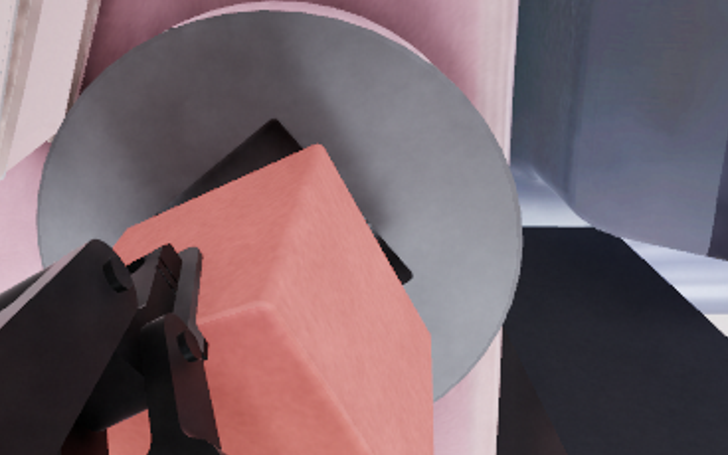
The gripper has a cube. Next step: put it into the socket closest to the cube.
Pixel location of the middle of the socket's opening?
x=261, y=260
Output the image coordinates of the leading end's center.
x=271, y=280
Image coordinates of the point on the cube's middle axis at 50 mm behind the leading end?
x=230, y=402
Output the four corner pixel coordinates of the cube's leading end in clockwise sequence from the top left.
x=124, y=228, x=321, y=138, x=432, y=336, x=234, y=386
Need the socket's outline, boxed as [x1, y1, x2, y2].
[118, 115, 416, 380]
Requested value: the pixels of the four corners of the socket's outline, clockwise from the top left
x=118, y=245, x=274, y=115, x=416, y=276, x=250, y=380
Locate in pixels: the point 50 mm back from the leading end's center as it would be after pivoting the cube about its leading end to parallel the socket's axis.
x=256, y=386
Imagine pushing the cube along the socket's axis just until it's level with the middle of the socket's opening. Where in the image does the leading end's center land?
x=277, y=238
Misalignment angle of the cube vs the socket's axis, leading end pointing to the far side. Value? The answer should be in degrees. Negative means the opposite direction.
-8
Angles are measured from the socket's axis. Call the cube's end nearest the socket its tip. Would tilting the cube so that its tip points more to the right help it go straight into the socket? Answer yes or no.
no
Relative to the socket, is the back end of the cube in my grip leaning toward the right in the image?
No
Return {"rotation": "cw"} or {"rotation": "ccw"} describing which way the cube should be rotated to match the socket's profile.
{"rotation": "ccw"}
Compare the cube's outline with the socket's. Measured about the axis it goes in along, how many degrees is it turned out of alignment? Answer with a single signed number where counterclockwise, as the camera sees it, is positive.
-11 degrees
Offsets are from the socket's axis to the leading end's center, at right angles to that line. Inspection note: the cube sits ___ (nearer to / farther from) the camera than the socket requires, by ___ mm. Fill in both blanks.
Nearer to, 9.9 mm
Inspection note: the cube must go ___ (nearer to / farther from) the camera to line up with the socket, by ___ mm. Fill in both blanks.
Farther from, 9.9 mm
